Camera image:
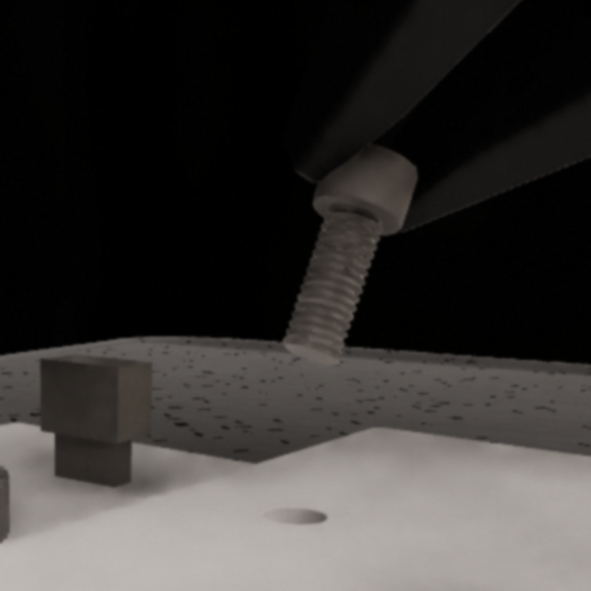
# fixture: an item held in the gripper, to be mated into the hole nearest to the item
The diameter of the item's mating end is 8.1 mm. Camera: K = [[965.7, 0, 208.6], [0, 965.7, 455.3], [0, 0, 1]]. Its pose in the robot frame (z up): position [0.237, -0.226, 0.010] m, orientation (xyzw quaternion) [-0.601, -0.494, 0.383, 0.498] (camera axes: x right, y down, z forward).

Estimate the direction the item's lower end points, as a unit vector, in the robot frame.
[0.20, -0.34, -0.92]

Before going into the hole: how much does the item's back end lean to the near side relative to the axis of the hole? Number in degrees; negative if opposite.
-18

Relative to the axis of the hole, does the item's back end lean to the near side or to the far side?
Far side

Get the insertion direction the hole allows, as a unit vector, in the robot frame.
[0.00, 0.00, -1.00]

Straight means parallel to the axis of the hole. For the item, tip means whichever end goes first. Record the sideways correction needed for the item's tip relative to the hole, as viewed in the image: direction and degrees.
Right, 15°

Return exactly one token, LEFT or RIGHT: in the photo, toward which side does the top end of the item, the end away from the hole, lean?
RIGHT
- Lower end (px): [309, 354]
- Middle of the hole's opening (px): [295, 514]
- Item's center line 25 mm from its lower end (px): [366, 184]
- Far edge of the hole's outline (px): [295, 506]
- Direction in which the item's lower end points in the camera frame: [-0.32, 0.94, -0.07]
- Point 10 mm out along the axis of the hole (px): [298, 446]
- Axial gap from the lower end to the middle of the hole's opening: 23.1 mm
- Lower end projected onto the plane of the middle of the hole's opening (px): [301, 517]
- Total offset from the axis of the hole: 1.6 mm
